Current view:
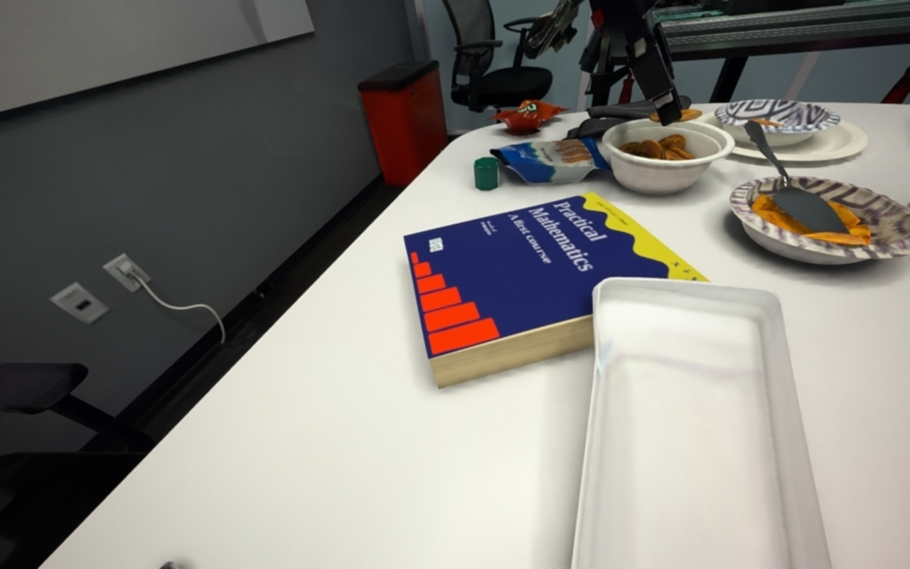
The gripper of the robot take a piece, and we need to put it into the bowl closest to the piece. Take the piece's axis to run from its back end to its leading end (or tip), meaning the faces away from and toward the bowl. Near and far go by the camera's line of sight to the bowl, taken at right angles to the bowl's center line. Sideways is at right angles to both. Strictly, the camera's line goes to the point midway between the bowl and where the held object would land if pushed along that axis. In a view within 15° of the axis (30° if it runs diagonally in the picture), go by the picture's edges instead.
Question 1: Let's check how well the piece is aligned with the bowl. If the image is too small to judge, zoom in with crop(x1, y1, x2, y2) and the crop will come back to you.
crop(600, 30, 830, 260)
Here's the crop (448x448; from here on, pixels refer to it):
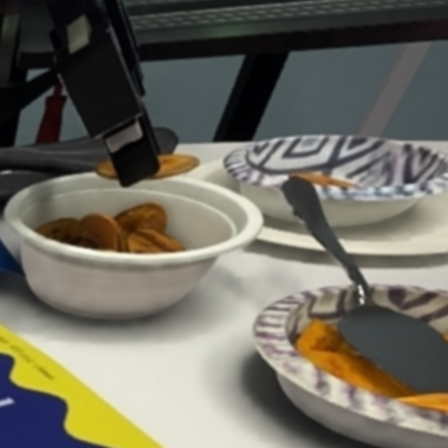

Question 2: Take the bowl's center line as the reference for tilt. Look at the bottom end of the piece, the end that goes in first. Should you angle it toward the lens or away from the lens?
toward

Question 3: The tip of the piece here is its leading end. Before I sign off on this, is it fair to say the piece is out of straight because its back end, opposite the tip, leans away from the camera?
No

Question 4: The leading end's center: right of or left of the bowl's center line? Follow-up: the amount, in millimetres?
Right, 3 mm

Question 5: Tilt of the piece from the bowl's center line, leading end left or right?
Right

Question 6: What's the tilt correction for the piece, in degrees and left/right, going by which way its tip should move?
6.5° left

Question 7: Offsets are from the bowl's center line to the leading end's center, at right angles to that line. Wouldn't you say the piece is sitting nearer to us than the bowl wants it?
Yes

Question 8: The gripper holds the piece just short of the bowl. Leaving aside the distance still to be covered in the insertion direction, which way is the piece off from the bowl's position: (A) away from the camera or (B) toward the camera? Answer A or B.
B
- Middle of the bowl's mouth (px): [126, 210]
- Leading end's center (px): [144, 171]
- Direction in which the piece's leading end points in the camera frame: [0.26, 0.68, 0.69]
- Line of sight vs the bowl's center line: 69.9°
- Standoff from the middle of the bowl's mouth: 29 mm
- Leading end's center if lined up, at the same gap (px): [140, 166]
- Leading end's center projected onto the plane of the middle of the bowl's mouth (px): [129, 215]
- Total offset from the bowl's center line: 10 mm
